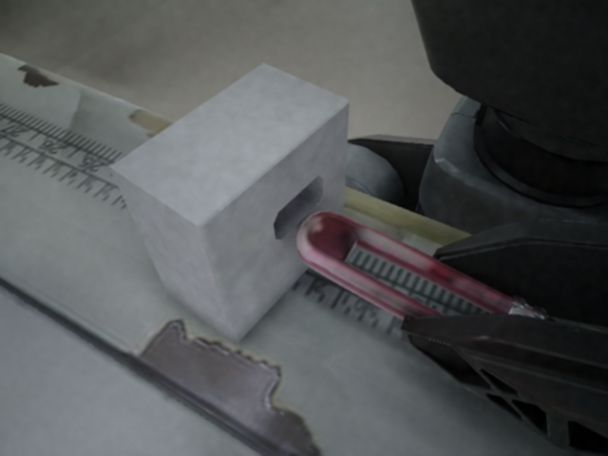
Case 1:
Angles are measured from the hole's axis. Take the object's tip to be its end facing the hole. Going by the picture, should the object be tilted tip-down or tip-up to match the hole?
tip-up

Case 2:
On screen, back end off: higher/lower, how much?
Higher, 3°

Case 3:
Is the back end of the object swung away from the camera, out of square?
Yes

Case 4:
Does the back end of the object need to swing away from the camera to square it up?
No

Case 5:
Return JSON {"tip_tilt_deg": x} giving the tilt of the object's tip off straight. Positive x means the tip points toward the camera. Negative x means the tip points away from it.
{"tip_tilt_deg": 9}

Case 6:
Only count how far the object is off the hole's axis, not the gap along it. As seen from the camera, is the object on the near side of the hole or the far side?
far

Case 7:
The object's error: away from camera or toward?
Away from the camera.

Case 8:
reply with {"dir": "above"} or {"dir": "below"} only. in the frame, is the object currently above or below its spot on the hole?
{"dir": "below"}

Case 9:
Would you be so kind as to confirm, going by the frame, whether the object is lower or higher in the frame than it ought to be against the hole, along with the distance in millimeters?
Lower, 4.8 mm

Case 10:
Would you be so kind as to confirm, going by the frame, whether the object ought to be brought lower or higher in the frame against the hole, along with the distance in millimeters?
Higher, 4.8 mm
